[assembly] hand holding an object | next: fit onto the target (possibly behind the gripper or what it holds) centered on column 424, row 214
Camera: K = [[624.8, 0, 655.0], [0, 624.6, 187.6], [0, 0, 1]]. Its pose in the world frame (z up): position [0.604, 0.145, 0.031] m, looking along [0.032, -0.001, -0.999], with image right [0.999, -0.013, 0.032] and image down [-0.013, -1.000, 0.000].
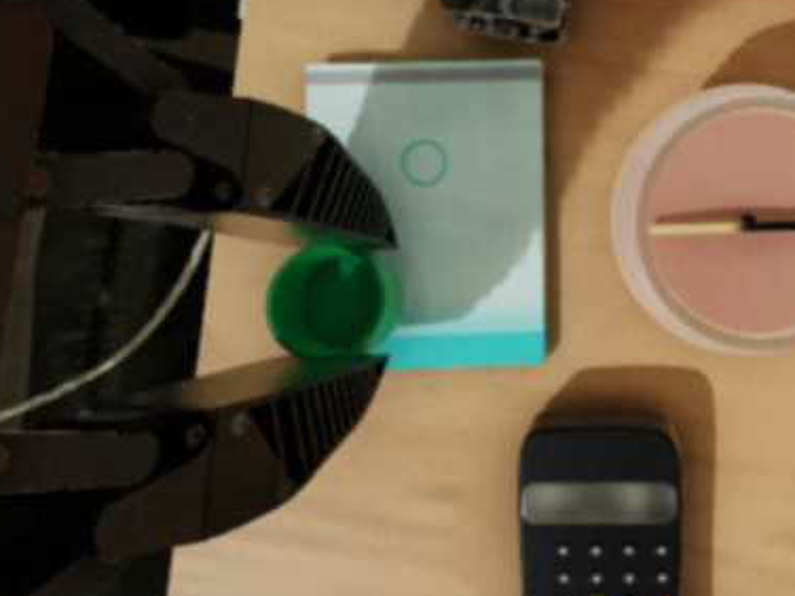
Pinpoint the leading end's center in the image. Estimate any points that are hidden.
(351, 300)

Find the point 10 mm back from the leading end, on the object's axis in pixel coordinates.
(334, 301)

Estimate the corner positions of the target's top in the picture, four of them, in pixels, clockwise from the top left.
(304, 60), (539, 59), (544, 367), (308, 372)

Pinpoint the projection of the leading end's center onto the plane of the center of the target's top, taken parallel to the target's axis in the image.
(361, 296)

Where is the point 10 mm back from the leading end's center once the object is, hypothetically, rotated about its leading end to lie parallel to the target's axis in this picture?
(334, 307)

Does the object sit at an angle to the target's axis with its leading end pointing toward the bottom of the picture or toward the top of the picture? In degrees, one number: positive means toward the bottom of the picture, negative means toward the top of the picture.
9

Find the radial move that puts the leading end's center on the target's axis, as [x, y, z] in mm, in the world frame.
[18.6, 23.5, 0.0]

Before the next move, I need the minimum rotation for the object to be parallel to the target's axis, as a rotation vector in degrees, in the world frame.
[9, 1, 0]

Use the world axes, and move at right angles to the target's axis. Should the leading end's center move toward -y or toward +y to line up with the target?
+y

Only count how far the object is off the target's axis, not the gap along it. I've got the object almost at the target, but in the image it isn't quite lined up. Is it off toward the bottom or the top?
bottom

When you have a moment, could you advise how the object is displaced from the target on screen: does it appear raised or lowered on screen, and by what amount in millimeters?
Lowered, 17.9 mm

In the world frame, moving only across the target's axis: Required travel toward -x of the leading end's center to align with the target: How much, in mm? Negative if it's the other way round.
-18.6

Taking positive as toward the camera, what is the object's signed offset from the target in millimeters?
-24.0 mm

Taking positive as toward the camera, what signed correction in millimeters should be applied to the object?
+24.0 mm

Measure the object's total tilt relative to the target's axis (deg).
9
